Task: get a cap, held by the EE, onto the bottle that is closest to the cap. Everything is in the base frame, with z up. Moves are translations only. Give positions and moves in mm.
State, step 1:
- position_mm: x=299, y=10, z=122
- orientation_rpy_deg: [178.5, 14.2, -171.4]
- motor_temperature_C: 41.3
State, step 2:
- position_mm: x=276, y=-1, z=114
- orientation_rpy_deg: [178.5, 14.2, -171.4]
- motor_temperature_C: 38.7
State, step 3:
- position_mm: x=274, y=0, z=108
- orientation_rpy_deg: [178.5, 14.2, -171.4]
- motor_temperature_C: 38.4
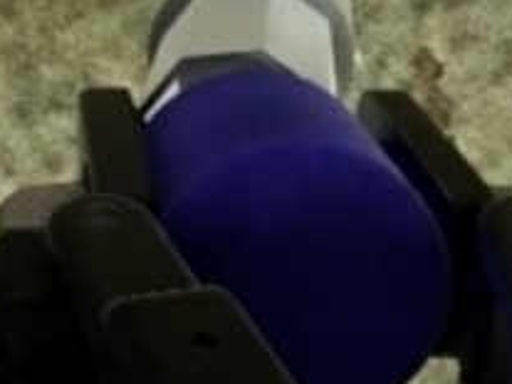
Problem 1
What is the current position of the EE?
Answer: x=274, y=0, z=108
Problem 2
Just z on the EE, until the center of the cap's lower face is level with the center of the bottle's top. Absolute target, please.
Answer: x=274, y=0, z=101
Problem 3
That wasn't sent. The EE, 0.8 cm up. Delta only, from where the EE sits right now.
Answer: x=0, y=0, z=8
